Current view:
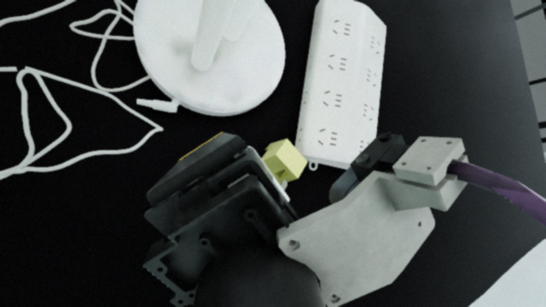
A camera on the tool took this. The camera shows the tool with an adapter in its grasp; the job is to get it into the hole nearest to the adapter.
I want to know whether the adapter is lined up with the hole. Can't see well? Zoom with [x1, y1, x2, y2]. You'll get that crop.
[230, 130, 330, 230]
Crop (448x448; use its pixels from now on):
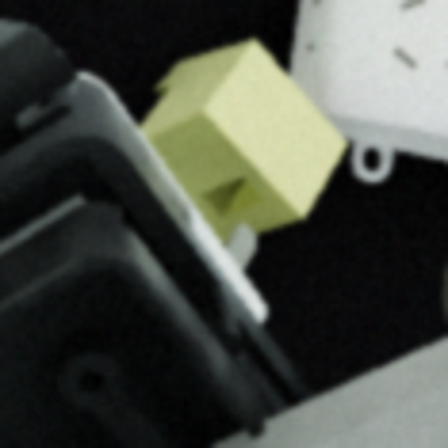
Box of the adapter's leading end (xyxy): [193, 219, 259, 249]
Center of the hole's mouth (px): (232, 197)
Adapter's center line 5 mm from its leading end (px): (216, 251)
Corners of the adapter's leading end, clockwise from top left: (193, 228), (244, 219), (259, 241), (208, 249)
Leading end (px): (225, 234)
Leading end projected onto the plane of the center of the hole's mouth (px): (244, 205)

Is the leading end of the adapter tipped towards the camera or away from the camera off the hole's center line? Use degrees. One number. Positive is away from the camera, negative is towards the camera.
4
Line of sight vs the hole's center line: 54°
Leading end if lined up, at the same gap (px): (212, 226)
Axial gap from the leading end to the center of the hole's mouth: 9.3 mm

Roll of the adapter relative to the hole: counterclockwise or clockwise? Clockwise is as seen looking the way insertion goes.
Clockwise

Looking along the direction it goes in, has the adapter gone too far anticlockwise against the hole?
No
